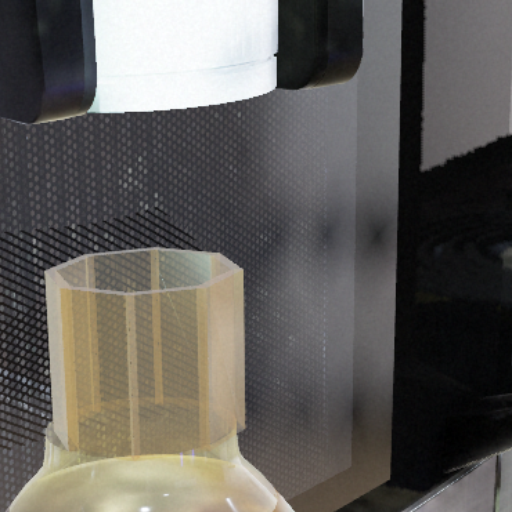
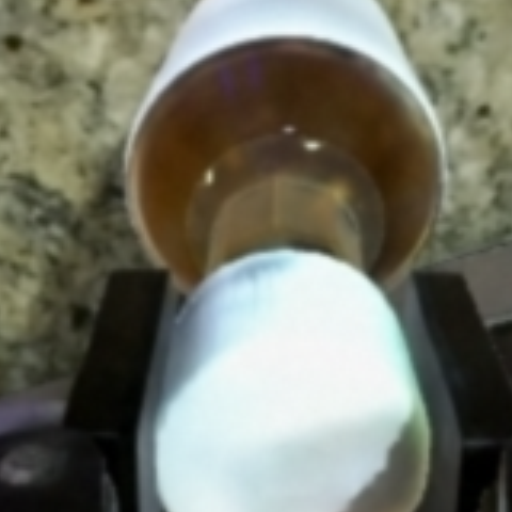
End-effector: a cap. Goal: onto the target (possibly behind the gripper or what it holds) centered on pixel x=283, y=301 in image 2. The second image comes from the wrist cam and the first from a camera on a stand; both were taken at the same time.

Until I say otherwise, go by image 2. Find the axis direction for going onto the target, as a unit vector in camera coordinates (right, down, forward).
[-0.02, -0.40, 0.92]
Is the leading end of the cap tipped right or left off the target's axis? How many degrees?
1° left
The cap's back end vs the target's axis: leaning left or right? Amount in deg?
1° right
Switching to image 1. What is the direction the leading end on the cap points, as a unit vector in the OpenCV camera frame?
[0.07, 0.94, 0.33]
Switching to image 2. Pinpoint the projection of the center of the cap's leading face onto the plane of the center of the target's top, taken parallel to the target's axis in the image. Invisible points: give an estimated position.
x=286, y=281
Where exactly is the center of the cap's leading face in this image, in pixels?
x=286, y=358
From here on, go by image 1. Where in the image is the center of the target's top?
x=142, y=270
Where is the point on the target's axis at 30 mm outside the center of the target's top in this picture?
x=134, y=28
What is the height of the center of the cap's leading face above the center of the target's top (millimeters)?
22.6
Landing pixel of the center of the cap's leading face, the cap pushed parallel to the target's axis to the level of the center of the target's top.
x=154, y=275
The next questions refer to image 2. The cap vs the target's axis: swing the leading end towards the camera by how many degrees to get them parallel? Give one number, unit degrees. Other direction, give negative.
0
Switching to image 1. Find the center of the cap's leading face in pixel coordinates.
x=148, y=93
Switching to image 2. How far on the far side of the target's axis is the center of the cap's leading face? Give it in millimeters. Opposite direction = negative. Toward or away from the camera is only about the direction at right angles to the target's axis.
-3.3
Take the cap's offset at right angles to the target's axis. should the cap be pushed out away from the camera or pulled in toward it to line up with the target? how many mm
pushed out away from the camera, 3.3 mm
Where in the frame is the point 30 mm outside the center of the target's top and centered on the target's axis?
x=283, y=413
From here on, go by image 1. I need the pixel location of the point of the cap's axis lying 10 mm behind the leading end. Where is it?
x=144, y=7
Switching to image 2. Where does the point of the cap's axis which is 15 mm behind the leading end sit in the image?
x=289, y=425
